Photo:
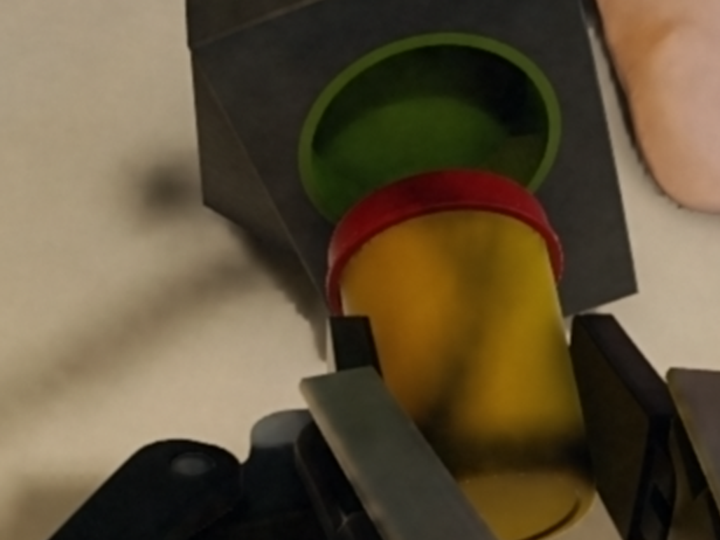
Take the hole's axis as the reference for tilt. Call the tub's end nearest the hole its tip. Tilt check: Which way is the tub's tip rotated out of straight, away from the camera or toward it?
The tip is rotated 6° toward the camera.

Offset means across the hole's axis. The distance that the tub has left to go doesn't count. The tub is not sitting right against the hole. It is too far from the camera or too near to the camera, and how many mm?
Too far from the camera, by 16 mm.

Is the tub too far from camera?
Yes

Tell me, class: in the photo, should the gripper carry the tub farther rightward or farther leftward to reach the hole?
It should carry it farther rightward.

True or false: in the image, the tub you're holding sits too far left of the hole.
True

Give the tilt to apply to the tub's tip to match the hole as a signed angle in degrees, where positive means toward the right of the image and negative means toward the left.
-5°
